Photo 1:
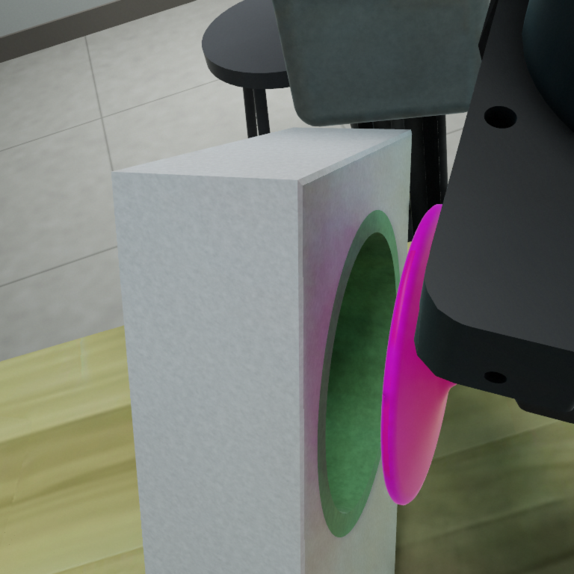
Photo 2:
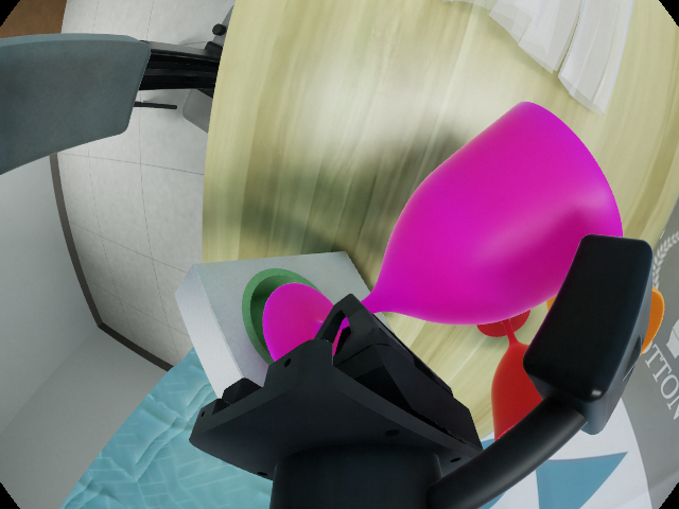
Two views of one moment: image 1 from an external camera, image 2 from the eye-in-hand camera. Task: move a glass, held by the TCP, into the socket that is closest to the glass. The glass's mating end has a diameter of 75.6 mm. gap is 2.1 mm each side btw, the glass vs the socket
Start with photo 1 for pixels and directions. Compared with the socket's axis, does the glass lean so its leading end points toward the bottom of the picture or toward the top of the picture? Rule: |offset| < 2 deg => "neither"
neither
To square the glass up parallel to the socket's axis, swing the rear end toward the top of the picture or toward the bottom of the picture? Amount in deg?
Up, 1 deg
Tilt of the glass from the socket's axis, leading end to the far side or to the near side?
Far side
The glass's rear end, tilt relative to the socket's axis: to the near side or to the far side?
Near side
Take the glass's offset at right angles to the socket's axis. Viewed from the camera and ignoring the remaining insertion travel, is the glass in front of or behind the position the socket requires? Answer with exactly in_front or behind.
in_front
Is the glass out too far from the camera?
No
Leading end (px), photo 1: [421, 352]
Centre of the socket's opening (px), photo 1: [366, 370]
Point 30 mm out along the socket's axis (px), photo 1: [473, 385]
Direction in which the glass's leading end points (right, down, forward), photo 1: [-0.92, -0.11, 0.38]
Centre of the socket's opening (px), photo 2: [298, 322]
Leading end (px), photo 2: [311, 336]
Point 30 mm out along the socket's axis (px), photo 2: [325, 303]
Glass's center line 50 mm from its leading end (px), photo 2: [372, 304]
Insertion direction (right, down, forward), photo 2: [-0.69, 0.55, 0.47]
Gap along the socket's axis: 17.7 mm
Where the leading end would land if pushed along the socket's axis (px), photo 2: [295, 346]
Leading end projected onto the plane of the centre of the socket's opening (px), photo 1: [354, 344]
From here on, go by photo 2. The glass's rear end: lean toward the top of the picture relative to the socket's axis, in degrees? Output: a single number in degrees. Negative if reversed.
-3
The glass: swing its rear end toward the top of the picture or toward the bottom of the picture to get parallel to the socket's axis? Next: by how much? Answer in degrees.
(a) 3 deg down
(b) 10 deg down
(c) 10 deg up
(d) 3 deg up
d
